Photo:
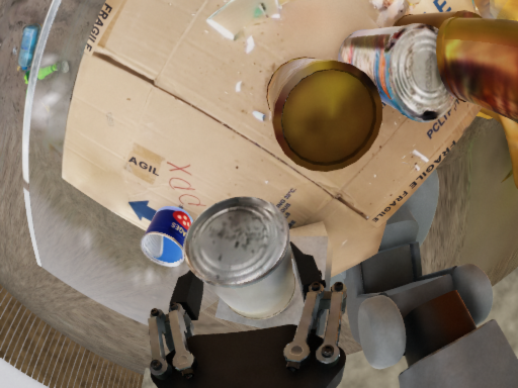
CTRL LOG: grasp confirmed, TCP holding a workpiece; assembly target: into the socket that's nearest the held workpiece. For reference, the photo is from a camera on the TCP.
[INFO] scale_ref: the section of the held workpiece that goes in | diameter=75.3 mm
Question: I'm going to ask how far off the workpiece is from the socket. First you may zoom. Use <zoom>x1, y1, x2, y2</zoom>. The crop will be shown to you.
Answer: <zoom>150, 188, 350, 388</zoom>
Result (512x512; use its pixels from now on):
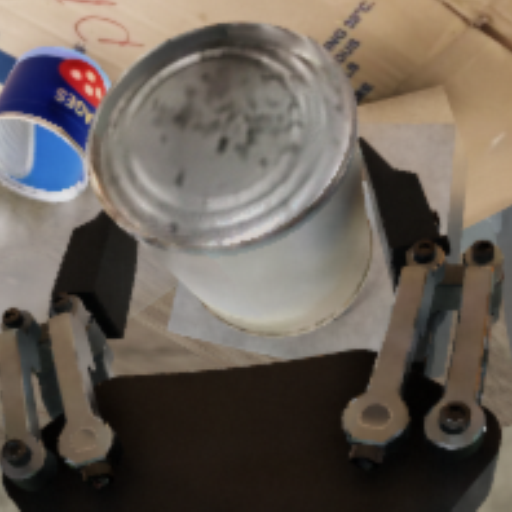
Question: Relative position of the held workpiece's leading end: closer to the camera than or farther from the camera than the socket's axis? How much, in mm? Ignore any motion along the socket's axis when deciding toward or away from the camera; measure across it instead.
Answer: Closer, 3.5 mm
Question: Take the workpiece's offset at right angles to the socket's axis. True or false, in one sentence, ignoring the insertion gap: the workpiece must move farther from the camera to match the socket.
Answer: True, it must move farther from the camera.
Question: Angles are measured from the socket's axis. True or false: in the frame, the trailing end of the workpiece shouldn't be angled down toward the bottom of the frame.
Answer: False
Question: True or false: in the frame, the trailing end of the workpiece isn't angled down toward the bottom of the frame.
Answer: True
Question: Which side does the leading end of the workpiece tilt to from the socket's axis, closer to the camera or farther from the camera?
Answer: Farther
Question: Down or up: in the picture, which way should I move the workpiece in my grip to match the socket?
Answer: up
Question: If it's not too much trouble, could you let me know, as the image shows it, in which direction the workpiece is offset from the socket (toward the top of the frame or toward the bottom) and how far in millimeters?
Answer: Toward the bottom of the frame, 7.5 mm
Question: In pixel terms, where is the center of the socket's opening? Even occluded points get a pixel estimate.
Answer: x=305, y=244
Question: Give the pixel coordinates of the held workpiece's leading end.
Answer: x=278, y=249
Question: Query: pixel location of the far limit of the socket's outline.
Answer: x=240, y=209
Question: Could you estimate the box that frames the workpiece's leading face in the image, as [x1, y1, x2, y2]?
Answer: [188, 169, 373, 337]
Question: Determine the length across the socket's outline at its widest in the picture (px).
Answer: 169 px
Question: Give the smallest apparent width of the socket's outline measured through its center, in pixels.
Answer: 153 px
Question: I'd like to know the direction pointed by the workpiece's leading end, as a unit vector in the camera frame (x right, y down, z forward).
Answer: [0.16, 0.68, 0.71]
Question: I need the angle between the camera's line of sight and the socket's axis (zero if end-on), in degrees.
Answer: 23°
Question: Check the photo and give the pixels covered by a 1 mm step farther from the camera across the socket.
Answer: 2.0
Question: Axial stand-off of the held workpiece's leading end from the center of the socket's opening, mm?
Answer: Can't tell exactly from this far: about 12 to 40 mm. A closer look would settle it.
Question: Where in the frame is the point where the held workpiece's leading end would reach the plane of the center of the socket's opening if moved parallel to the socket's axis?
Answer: x=304, y=262
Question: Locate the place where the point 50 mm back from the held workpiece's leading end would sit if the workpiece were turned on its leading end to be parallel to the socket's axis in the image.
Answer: x=220, y=219
